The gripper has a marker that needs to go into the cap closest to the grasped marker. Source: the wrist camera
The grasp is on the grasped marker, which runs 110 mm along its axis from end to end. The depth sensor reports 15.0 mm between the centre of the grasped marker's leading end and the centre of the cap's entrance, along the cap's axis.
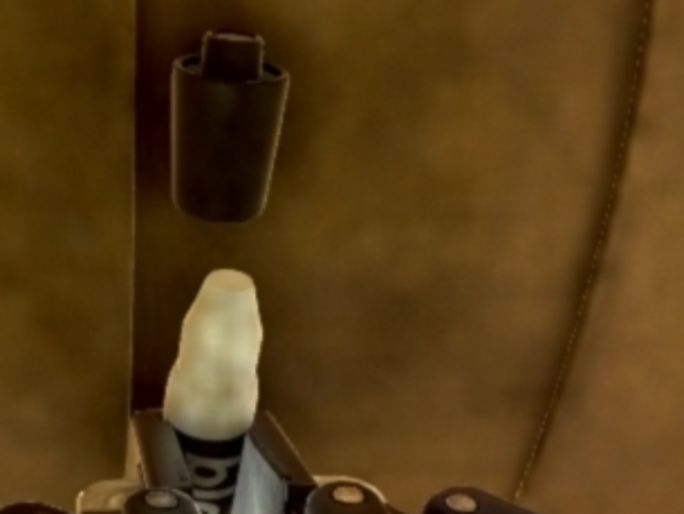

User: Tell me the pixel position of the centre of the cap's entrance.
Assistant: (218, 202)
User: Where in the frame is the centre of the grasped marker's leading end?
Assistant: (230, 280)
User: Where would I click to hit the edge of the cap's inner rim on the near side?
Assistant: (215, 220)
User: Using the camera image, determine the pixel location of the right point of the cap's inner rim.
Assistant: (262, 207)
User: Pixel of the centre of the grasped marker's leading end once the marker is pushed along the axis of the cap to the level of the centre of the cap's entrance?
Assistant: (240, 200)
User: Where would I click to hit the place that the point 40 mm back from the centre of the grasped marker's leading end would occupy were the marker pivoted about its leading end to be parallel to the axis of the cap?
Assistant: (204, 456)
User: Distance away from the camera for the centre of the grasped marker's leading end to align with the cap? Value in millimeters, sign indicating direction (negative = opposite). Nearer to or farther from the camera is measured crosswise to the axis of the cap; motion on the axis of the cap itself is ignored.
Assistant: -1.6
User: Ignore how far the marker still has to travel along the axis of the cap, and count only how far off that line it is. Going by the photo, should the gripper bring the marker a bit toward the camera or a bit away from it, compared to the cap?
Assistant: A bit toward the camera, 1.6 mm.
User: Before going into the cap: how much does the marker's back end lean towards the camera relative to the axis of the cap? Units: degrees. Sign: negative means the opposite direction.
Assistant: 1
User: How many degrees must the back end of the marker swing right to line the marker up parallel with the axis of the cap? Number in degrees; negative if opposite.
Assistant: 1
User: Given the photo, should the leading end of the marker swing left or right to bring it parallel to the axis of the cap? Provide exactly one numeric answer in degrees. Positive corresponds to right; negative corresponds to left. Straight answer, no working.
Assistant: -1
